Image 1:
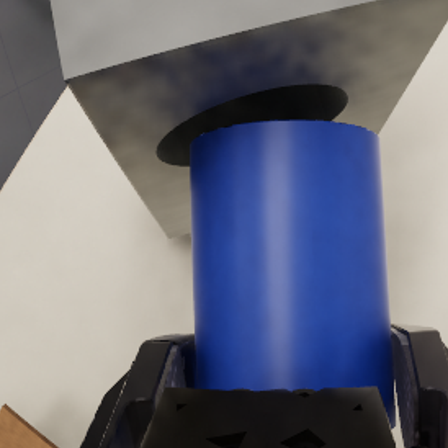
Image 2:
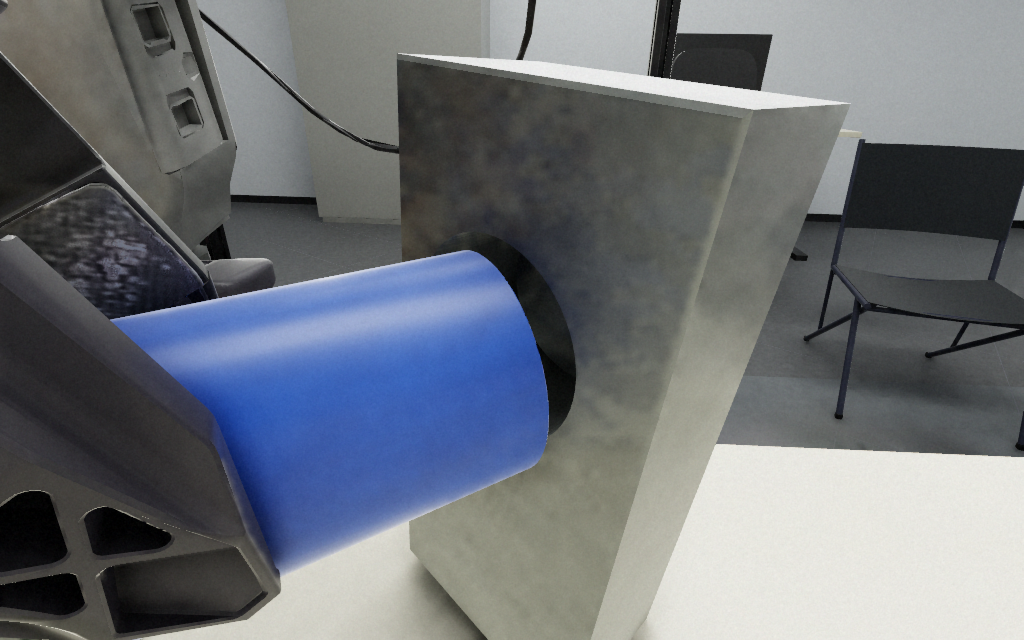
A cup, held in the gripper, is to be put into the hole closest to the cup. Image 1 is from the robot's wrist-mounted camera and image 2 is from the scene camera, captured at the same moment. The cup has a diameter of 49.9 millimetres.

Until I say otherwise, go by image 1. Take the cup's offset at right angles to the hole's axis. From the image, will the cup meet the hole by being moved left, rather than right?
Yes
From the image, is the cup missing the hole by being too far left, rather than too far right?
No
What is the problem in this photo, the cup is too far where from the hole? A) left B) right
B
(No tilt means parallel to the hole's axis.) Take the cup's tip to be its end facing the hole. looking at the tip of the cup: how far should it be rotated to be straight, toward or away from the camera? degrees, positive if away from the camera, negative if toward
+2°
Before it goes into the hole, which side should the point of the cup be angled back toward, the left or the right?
It should be angled back toward the left.
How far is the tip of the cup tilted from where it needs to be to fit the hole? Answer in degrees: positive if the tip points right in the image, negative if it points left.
+15°
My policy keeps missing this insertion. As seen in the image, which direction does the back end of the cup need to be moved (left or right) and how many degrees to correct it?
Right, 15 degrees
